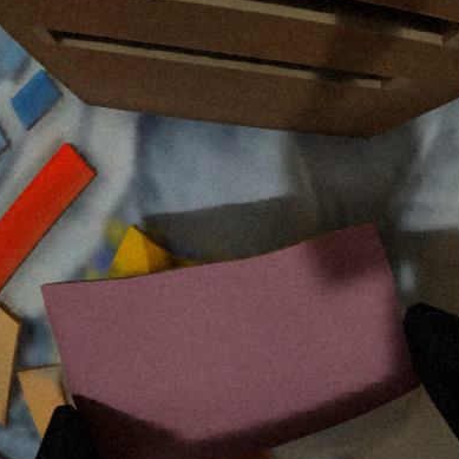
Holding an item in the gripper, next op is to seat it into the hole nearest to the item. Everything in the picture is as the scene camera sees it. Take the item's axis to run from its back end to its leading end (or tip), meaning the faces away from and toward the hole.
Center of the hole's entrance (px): (218, 59)
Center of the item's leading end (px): (213, 260)
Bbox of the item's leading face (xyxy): [39, 219, 373, 285]
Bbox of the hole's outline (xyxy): [45, 28, 396, 88]
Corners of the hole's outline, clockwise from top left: (45, 28), (396, 77), (380, 88), (58, 44)
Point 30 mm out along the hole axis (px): (201, 209)
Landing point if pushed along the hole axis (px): (231, 61)
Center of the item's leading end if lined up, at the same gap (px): (198, 258)
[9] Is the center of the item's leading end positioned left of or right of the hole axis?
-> Right
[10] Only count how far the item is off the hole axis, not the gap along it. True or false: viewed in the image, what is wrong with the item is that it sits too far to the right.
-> True
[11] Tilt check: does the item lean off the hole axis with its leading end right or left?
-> Left
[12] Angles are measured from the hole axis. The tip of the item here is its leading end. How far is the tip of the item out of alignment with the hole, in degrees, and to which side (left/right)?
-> 16 degrees, left
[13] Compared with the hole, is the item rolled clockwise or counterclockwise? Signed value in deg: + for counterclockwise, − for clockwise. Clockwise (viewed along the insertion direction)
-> -6
